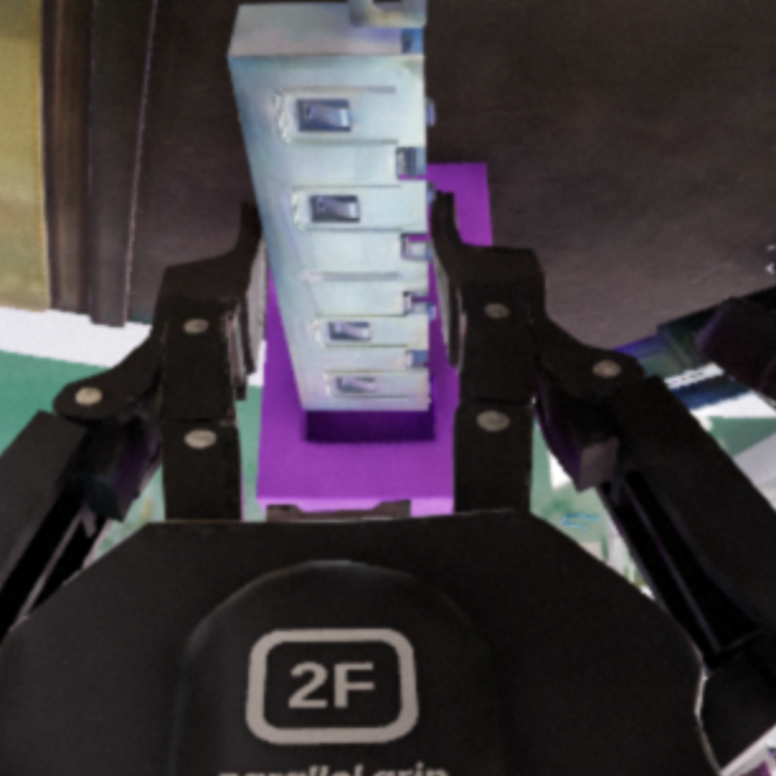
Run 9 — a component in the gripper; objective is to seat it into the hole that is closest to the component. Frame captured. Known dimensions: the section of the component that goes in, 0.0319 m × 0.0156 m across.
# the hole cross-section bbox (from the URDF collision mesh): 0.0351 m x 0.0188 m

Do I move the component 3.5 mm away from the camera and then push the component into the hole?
No. That move goes the wrong way. Tilt the component's rear end 10.5 deg toward the camera, pivoting on its leading end. Move the component 3.5 mm toward the camera. Then push it straight in.
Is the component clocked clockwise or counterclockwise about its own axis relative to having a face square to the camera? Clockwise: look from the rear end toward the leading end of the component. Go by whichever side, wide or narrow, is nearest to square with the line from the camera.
clockwise
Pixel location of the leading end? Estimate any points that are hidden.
(366,388)
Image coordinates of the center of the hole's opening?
(368,409)
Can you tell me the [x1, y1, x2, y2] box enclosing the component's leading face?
[302, 363, 429, 413]
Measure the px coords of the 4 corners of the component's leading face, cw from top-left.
(306,363), (429,364), (429,413), (302,412)
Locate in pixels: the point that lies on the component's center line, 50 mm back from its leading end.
(357,264)
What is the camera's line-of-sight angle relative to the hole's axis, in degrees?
19.7 deg
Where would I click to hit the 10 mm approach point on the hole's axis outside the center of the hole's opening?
(367,395)
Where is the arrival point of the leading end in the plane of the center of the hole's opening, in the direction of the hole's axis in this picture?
(367,396)
